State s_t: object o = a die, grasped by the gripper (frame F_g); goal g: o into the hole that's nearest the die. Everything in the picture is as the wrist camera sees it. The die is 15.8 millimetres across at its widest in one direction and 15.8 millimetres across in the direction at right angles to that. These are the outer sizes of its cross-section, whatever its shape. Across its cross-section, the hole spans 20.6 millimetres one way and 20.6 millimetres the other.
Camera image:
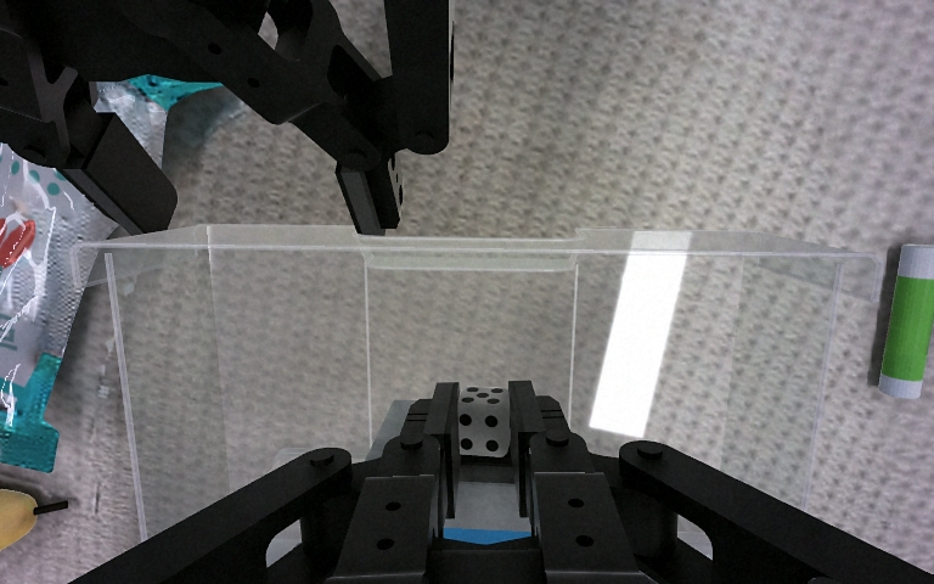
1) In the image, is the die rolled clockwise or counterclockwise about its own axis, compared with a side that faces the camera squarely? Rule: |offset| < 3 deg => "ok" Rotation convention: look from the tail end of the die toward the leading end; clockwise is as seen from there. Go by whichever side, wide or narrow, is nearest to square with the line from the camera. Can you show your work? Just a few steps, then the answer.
Across its leading end, its midline runs from (459, 443) to (510, 446)
Square to the camera, that would run from (458, 445) to (510, 444)
So it's rolled about 11° clockwise
=> clockwise
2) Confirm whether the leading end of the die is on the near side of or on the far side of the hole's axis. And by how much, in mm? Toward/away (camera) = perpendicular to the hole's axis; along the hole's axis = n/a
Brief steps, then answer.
Leading end at (484, 444), hole at (489, 445)
Gap along the axis ≈ 4.4 mm
Pushed straight in, it lands at (483, 458)
Its miss has a component of 12.5 px to the near side
Scale that way ≈ 1.62 px/mm
Offset = 12.5 / 1.62 = 7.7 mm
=> 7.7 mm to the near side
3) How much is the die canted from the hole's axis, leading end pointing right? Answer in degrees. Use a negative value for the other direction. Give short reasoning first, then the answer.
Leading end at (484, 444)
10 mm back along its center line: (483, 413)
If it were straight, that would be at (485, 413)
The difference has a component of 1.8 px left
At about 3.39 px/mm, that's 1.8 / 3.39 = 0.5 mm
Its tail end leans asin(0.5 / 10) = 3° that way, so its leading end points right
=> 3
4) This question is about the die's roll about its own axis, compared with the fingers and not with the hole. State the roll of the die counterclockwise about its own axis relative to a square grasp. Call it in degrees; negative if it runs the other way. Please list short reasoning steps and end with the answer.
Across its leading end, its midline runs from (459, 443) to (510, 446)
Square in the fingers, that would run from (458, 445) to (510, 444)
So it's rolled about 10° clockwise
=> -10
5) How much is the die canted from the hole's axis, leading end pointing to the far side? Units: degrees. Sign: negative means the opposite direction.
1
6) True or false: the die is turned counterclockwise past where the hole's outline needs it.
False
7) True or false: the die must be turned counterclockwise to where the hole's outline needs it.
True
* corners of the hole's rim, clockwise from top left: (459, 429), (520, 432), (524, 464), (454, 461)
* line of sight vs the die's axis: 61 deg
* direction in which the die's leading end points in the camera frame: [0.04, 0.98, 0.21]
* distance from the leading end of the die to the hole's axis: 7.9 mm
